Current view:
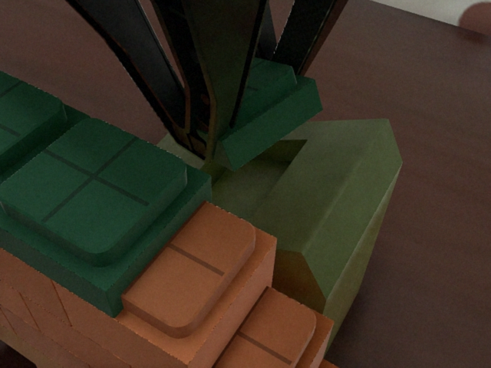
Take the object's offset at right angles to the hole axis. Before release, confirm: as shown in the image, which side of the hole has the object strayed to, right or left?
Right
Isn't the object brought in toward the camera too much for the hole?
Yes
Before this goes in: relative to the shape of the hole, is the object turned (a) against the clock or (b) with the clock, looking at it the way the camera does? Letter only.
b
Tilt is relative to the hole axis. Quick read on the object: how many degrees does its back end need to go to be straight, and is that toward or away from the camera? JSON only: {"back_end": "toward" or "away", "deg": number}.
{"back_end": "away", "deg": 2}
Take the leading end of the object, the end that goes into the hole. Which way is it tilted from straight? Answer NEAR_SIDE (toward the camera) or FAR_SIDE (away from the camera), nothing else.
FAR_SIDE
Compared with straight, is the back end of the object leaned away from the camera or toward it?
Toward the camera
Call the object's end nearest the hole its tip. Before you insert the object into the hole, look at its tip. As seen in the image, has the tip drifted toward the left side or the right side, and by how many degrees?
The left side, 6 degrees
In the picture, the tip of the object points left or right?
left
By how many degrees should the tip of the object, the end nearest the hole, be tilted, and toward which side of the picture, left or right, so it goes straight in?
6° to the right
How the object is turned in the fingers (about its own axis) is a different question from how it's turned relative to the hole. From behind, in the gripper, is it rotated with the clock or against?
with
